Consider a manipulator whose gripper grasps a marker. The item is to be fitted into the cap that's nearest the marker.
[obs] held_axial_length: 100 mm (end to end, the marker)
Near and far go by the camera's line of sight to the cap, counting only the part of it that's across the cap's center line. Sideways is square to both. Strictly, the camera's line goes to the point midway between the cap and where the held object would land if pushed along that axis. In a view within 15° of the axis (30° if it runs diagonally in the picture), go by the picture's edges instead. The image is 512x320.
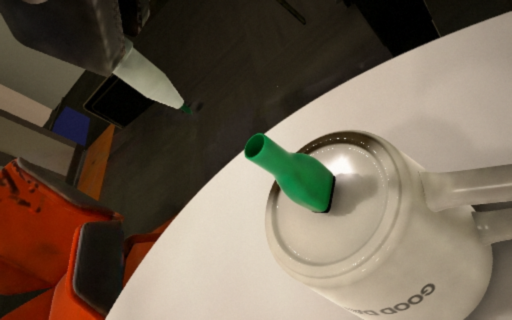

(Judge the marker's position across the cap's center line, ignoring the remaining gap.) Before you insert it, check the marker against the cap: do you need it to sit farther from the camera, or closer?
Farther
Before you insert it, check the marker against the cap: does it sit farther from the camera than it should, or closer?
Closer
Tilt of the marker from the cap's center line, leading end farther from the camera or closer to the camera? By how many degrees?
closer, 2°
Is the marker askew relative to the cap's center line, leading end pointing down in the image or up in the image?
down
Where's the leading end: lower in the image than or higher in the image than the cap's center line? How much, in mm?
lower, 3 mm
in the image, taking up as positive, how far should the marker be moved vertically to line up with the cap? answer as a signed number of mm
+3 mm
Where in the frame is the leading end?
(193, 114)
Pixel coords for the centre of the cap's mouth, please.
(254, 145)
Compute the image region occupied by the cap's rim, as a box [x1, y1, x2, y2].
[245, 134, 264, 157]
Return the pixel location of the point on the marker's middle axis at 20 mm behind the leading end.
(137, 71)
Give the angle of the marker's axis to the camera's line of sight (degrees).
68°
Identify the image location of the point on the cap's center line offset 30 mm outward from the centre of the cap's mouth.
(188, 100)
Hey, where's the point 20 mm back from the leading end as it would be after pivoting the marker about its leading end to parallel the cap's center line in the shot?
(134, 76)
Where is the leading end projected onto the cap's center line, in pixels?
(195, 105)
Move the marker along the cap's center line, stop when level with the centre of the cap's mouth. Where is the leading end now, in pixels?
(253, 153)
